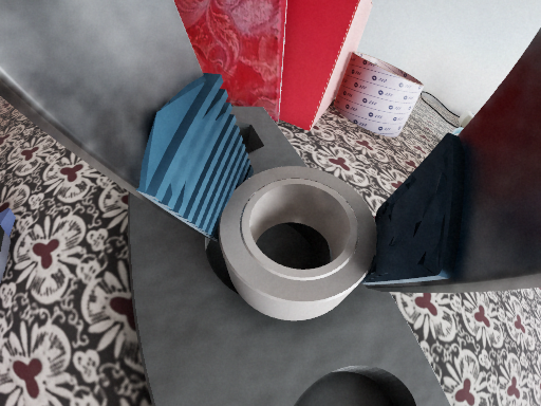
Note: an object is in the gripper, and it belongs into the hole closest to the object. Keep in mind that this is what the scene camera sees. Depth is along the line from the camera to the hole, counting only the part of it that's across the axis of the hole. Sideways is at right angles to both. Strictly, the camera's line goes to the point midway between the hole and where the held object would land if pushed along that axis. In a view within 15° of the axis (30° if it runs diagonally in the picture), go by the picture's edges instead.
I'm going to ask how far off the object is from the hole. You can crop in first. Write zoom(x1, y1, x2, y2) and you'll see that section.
zoom(120, 136, 390, 406)
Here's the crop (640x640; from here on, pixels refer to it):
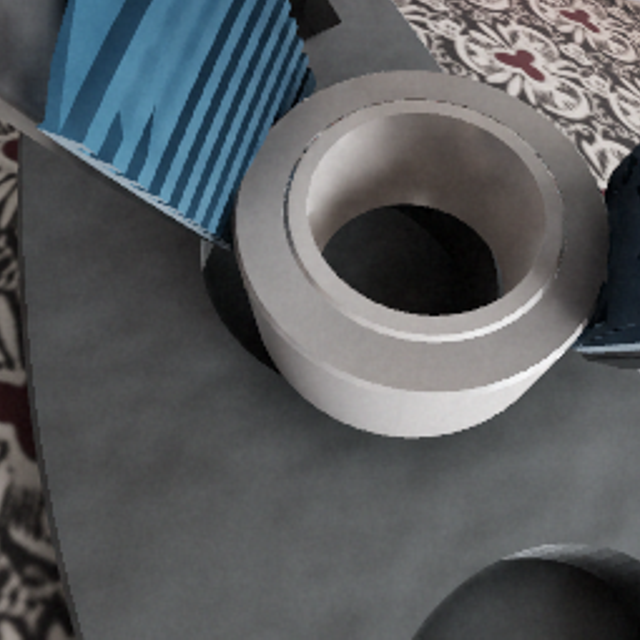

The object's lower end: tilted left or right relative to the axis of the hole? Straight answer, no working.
right

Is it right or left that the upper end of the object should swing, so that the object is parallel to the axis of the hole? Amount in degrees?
right, 7°

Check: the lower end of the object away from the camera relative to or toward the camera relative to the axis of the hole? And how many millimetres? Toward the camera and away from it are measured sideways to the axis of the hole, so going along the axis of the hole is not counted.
toward, 5.8 mm

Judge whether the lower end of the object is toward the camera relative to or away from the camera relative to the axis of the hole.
toward

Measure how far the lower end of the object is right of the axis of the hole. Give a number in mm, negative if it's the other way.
8.3

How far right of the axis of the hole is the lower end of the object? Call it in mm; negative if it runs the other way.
8.3

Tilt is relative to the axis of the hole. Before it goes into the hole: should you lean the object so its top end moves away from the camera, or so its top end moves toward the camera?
away
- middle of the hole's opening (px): (355, 254)
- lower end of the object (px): (410, 284)
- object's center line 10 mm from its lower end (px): (419, 246)
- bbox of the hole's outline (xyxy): [200, 145, 498, 397]
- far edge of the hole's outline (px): (401, 161)
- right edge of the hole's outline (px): (495, 315)
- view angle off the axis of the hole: 37°
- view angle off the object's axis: 26°
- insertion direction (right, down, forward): [-0.21, 0.69, 0.69]
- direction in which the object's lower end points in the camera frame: [-0.03, 0.61, 0.79]
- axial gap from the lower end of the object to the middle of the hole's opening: 6.6 mm
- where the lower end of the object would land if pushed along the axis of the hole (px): (396, 309)
